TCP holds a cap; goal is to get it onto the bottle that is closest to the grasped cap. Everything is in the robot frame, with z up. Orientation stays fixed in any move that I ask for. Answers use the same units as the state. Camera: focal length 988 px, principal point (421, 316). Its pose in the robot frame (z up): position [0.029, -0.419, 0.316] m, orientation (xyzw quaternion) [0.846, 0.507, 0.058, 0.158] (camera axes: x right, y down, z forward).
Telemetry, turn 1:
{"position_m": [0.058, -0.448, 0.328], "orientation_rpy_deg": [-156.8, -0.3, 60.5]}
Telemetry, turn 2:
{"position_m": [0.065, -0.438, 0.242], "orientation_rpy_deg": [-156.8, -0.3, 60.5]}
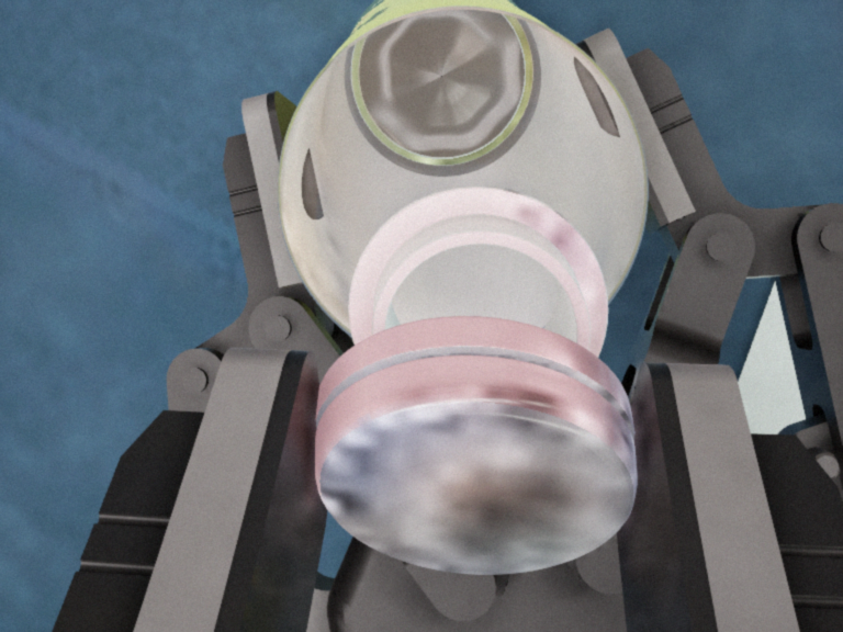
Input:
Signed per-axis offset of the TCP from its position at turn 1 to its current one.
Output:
[0.007, 0.010, -0.086]
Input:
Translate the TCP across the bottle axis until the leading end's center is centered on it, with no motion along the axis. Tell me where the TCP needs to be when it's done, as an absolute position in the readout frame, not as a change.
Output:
[0.066, -0.438, 0.242]
